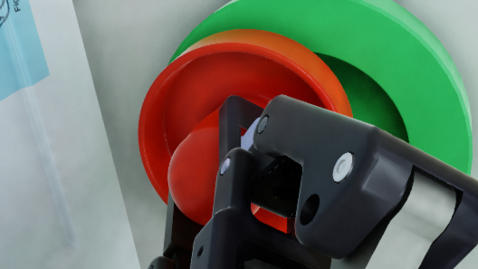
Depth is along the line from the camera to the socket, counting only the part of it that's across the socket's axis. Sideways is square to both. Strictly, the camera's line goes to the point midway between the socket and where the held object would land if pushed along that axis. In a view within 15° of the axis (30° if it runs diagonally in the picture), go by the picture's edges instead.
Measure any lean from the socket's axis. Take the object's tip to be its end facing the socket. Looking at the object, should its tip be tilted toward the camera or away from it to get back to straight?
toward
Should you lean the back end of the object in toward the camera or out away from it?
away
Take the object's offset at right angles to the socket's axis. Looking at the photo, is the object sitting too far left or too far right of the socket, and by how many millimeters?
Too far left, 20.2 mm
